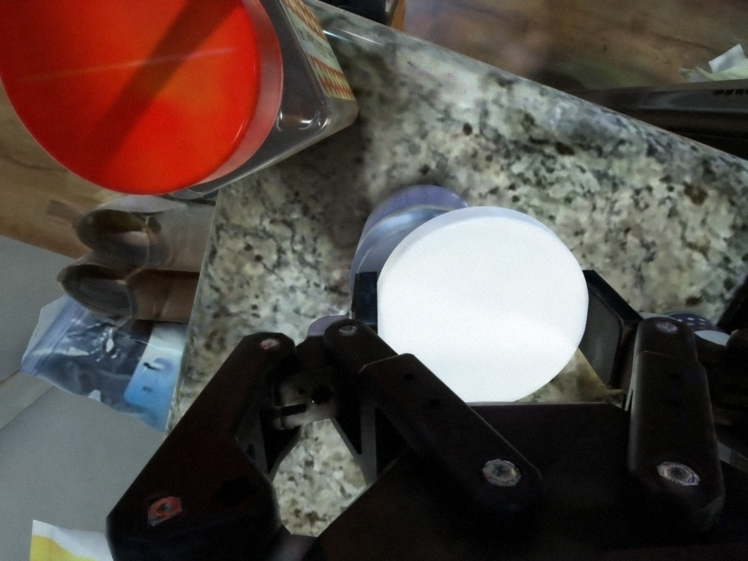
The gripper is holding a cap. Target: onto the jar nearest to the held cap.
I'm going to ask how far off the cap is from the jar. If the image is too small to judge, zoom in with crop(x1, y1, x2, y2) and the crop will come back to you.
crop(250, 60, 650, 460)
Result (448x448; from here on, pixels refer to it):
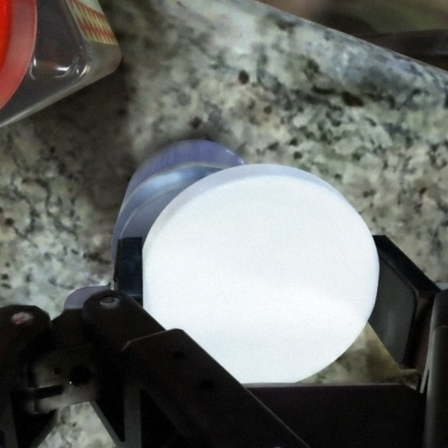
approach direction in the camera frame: [0.05, -0.34, 0.94]
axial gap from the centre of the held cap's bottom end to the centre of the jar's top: 25.6 mm
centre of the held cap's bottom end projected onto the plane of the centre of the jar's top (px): (240, 244)
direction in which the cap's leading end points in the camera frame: [0.02, -0.38, 0.93]
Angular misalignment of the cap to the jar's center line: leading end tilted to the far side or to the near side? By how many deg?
near side, 3°
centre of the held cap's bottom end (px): (251, 274)
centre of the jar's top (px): (199, 269)
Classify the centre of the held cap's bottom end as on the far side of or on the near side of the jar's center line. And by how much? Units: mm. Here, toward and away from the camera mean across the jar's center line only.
near side, 5.1 mm
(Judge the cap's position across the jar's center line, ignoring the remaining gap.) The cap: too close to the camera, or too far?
Too close
